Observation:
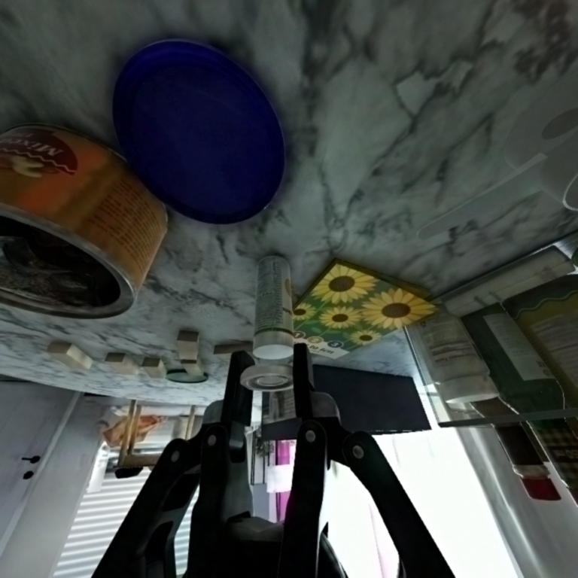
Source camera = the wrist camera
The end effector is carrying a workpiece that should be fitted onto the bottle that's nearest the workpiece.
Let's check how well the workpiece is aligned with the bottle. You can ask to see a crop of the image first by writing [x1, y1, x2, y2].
[210, 280, 330, 400]
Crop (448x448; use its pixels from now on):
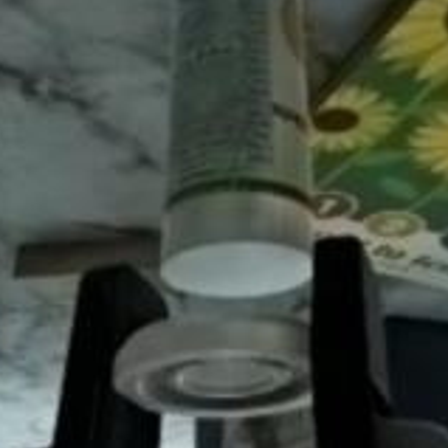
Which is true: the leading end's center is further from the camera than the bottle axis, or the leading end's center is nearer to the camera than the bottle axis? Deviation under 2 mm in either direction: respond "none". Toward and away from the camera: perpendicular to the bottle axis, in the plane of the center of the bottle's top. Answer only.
nearer
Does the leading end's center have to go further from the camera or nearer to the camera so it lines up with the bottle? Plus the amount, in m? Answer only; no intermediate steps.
further, 0.018 m
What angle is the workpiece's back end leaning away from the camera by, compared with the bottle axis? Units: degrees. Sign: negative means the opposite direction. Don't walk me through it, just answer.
-3
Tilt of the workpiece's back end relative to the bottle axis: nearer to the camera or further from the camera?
nearer
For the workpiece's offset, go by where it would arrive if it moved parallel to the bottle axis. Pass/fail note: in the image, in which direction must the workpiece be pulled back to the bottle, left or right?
Right
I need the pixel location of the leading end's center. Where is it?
(228, 348)
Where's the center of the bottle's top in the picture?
(239, 272)
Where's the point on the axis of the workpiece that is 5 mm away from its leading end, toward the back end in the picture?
(227, 381)
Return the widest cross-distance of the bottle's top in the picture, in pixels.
158 px
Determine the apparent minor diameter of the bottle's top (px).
56 px
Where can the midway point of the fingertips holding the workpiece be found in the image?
(232, 268)
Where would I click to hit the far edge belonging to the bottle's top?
(238, 298)
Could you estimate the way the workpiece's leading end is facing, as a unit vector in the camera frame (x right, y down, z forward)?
[-0.04, -0.77, 0.64]
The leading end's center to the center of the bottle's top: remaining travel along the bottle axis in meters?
0.018 m
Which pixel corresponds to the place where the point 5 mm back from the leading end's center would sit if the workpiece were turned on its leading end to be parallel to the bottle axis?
(227, 382)
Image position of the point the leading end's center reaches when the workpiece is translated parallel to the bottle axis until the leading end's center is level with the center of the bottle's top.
(228, 234)
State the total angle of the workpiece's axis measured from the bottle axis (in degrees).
3°
